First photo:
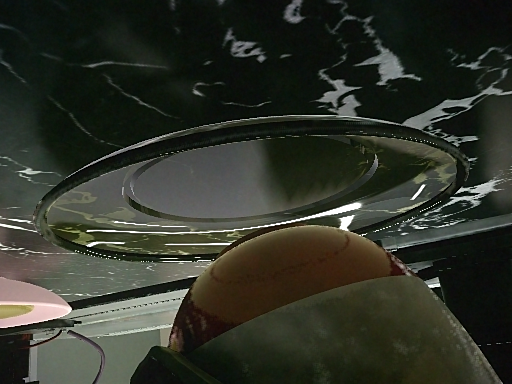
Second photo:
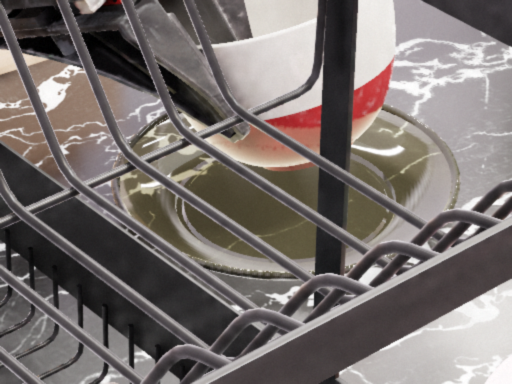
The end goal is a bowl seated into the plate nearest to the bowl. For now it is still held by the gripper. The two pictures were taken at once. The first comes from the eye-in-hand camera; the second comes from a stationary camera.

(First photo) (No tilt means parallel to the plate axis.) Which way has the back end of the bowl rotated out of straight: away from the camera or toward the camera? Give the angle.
Toward the camera, 12.7°

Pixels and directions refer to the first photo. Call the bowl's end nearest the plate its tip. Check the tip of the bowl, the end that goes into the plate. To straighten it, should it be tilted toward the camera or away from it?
Toward the camera

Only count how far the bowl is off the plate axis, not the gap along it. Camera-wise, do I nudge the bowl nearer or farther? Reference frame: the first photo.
nearer

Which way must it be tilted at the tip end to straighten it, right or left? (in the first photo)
right

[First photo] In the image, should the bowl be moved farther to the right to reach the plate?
No

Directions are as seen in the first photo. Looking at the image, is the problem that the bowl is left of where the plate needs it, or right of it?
It's right of it.
